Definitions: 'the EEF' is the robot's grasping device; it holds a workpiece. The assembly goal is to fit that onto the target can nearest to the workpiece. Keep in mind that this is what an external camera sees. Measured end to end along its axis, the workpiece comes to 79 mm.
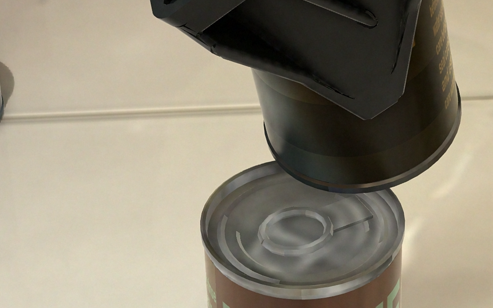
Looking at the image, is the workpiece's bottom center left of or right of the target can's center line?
Right
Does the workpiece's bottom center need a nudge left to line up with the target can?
Yes
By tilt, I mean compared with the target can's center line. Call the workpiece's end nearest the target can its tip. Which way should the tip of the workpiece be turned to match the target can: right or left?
Left
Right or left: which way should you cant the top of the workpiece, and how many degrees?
Right, 8 degrees
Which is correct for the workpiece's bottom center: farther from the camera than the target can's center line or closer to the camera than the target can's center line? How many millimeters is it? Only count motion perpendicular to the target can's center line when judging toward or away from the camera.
33 mm farther
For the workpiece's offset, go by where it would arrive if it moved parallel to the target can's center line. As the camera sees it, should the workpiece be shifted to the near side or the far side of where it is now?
the near side
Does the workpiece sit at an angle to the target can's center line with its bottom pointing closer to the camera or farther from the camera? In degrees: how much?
11 deg farther
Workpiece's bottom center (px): (362, 117)
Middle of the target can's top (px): (302, 220)
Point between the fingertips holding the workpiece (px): (383, 9)
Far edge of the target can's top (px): (302, 156)
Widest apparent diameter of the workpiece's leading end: 198 px
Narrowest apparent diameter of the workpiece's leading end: 146 px
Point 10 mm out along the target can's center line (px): (301, 190)
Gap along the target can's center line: 8 mm
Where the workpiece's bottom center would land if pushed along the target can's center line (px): (362, 142)
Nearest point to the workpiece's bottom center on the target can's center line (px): (301, 195)
